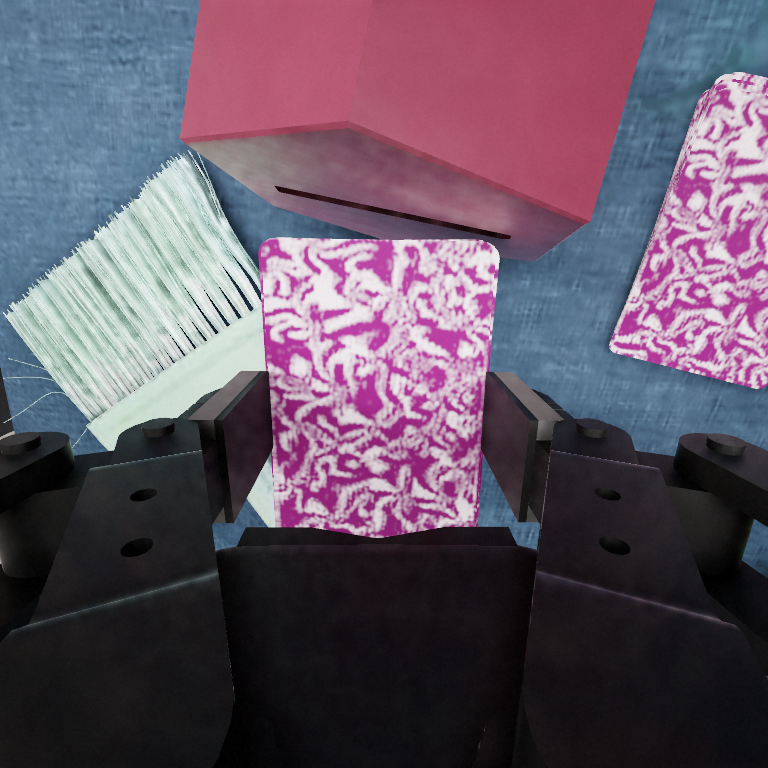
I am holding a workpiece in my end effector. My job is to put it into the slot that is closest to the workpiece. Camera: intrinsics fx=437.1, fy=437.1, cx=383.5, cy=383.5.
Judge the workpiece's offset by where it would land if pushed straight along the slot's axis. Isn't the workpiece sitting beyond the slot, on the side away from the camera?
No
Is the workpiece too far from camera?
No
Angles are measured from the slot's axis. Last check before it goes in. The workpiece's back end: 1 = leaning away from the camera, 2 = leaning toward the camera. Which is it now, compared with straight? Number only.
1
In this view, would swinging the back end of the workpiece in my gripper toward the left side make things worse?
No
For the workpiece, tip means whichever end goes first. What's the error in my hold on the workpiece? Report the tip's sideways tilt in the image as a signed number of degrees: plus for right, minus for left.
-13°
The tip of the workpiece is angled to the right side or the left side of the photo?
It is angled to the left side.
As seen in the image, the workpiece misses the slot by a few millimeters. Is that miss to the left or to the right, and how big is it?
To the left, 1.3 mm
